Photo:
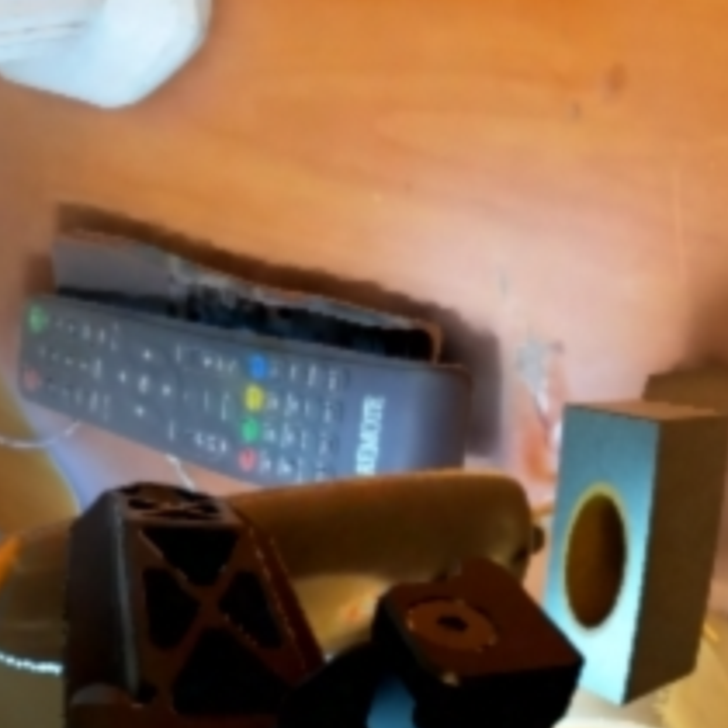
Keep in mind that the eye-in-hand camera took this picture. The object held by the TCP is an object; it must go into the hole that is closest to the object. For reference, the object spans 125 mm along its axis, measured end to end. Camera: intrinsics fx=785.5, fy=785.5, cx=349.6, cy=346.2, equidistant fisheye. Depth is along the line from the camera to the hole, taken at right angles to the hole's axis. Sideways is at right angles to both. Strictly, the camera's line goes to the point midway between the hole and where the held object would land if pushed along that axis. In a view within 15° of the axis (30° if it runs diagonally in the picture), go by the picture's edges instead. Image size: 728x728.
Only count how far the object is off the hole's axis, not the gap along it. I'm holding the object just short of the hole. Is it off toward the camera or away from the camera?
It's off toward the camera.
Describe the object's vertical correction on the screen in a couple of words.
Move it down
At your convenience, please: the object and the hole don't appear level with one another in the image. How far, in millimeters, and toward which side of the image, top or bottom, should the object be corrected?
Toward the bottom, 9.3 mm
